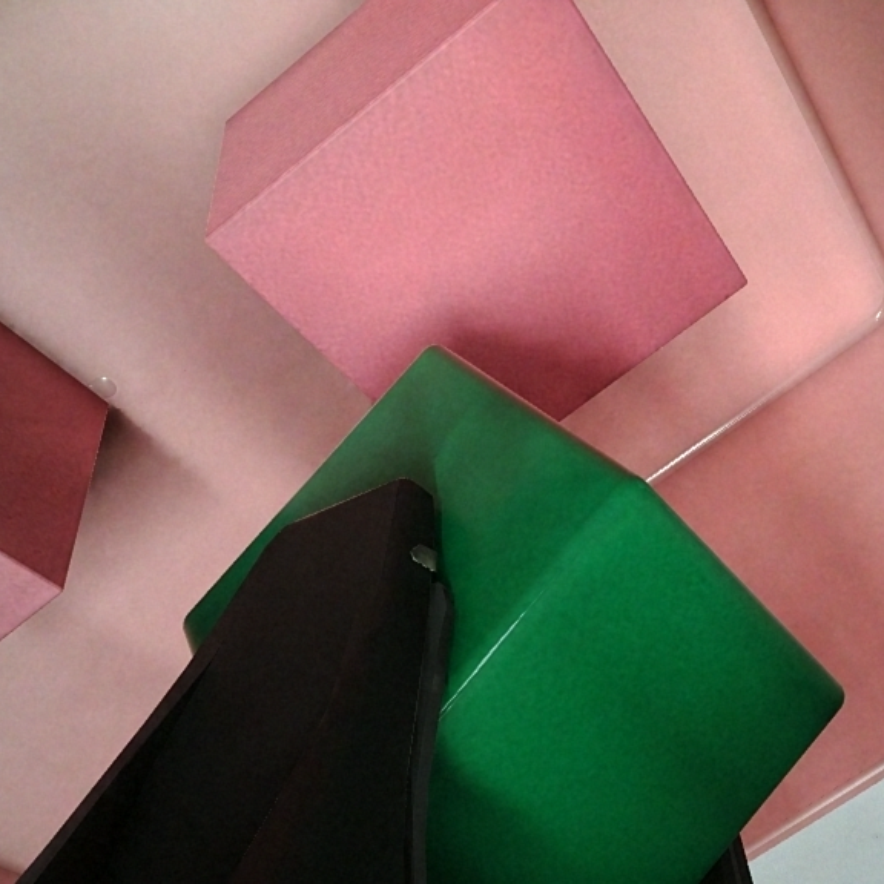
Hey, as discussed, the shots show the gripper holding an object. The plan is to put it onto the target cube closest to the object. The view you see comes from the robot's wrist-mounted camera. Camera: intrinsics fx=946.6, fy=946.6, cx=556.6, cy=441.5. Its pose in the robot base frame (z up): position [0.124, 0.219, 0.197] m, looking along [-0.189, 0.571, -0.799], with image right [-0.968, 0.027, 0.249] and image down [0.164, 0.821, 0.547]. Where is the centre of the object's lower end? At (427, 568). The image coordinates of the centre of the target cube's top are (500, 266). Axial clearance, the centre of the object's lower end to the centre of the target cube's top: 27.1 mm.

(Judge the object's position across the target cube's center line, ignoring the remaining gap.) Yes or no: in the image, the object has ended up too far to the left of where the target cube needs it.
Yes

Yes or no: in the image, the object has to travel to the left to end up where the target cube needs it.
No

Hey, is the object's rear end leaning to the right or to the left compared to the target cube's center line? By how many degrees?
17° right

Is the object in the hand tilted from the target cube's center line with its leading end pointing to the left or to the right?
left

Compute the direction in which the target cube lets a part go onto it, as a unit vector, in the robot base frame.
[0.00, 0.00, -1.00]

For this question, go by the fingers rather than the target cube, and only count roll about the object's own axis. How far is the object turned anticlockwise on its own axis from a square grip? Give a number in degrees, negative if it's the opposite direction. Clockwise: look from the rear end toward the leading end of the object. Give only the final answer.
1

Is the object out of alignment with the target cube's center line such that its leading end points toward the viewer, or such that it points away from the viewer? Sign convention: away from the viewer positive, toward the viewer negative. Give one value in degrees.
6

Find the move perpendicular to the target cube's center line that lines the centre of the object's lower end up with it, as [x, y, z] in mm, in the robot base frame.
[-18.1, -32.3, 0.0]

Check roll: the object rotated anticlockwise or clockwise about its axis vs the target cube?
anticlockwise

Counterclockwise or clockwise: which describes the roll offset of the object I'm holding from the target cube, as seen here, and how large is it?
Counterclockwise, 2°.

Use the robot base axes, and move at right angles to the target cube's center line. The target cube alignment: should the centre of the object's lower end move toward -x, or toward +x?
-x

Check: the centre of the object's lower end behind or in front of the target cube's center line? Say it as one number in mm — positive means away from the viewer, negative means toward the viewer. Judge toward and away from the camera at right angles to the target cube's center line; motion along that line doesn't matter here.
28.4

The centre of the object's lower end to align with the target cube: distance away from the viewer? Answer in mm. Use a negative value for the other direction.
-28.4
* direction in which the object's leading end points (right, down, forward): [-0.50, -0.35, 0.80]
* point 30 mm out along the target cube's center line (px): (548, 362)
